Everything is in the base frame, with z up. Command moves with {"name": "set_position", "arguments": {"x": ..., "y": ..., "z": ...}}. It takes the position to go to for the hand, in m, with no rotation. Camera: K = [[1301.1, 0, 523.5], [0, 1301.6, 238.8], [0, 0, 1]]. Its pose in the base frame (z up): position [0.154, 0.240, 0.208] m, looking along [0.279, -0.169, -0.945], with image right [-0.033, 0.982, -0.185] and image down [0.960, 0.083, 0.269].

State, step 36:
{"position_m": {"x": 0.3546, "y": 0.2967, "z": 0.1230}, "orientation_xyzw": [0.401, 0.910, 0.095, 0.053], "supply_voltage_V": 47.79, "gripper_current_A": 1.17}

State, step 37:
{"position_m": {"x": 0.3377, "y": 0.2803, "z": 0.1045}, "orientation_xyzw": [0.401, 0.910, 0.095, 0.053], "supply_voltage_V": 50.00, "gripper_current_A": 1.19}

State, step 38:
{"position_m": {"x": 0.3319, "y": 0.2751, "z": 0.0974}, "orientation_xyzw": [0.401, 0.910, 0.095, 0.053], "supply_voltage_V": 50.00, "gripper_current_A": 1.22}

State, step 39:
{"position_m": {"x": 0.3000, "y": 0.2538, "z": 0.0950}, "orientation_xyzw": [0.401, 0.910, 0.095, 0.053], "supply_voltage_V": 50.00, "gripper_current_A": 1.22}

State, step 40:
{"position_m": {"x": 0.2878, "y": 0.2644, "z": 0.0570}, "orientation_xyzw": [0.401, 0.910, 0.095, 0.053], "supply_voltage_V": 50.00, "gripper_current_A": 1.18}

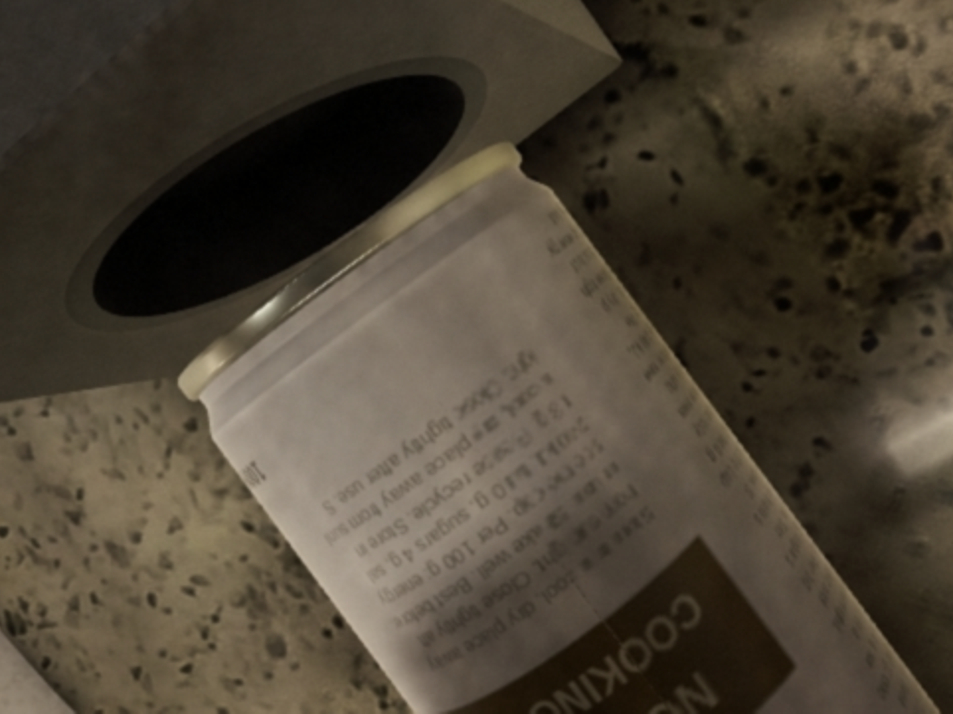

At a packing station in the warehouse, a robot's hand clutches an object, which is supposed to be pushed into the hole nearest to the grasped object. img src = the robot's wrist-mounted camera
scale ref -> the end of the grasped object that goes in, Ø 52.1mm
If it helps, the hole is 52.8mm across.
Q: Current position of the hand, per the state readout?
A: {"x": 0.2878, "y": 0.2644, "z": 0.0570}
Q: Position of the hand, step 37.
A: {"x": 0.3377, "y": 0.2803, "z": 0.1045}
